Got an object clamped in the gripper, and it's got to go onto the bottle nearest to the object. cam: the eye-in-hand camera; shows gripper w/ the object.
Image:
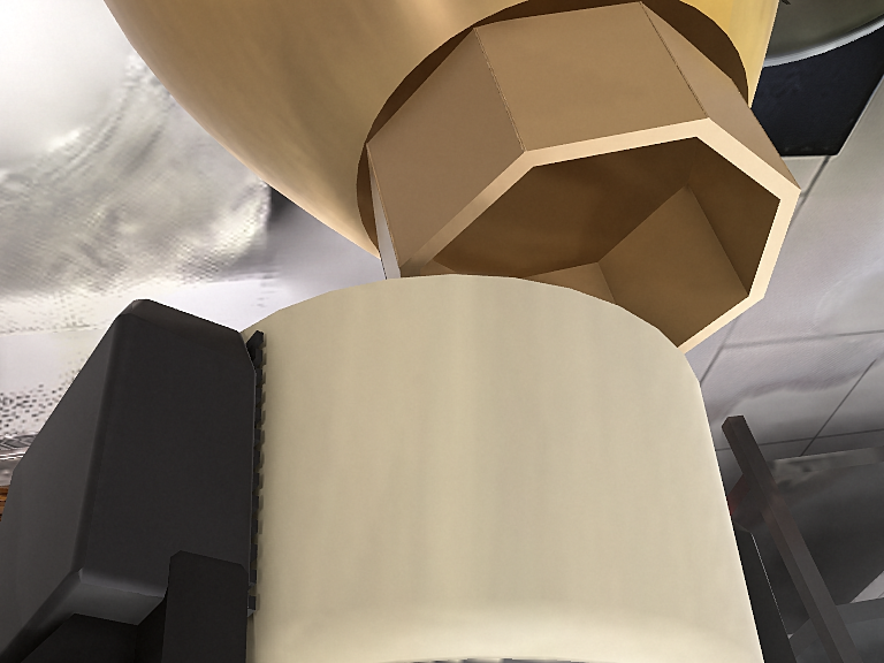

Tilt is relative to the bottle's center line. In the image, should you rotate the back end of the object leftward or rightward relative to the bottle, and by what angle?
Rightward, 10°

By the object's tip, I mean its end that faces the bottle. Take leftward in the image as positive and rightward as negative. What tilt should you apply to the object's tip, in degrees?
10°

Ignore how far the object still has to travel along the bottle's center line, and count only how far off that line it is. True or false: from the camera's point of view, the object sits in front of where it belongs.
False

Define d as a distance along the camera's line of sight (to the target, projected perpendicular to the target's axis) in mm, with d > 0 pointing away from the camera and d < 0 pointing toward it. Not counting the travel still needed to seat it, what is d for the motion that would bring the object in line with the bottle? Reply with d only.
-2

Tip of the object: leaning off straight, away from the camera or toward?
Away

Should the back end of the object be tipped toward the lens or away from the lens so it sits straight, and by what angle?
Away from the lens, 3°

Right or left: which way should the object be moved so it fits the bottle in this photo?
right

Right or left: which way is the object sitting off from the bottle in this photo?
left
